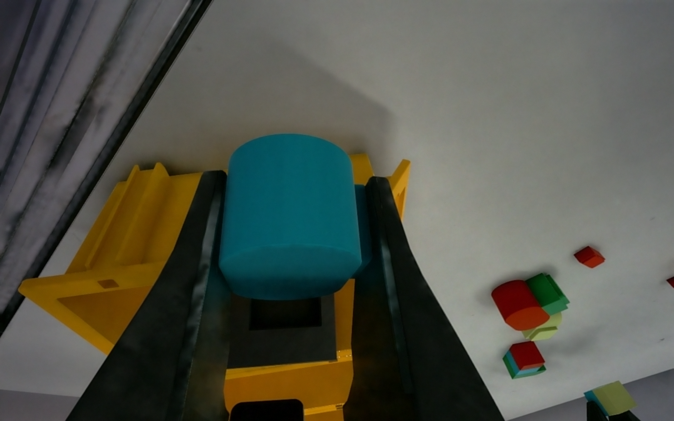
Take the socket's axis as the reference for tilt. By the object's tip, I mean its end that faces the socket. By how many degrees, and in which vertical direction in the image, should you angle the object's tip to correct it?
11° up
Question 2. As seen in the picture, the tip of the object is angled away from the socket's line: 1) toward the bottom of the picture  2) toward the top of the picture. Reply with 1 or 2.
1
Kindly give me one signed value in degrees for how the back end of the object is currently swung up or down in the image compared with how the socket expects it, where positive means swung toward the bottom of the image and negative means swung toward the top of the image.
-11°
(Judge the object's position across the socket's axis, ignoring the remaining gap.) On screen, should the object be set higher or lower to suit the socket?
lower
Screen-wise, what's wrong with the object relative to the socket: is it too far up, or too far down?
It's too far up on the screen.
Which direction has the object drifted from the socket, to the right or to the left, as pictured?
It has drifted to the left.
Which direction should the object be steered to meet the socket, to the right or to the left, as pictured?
It should be steered to the right.
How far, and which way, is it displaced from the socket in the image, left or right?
1 mm left
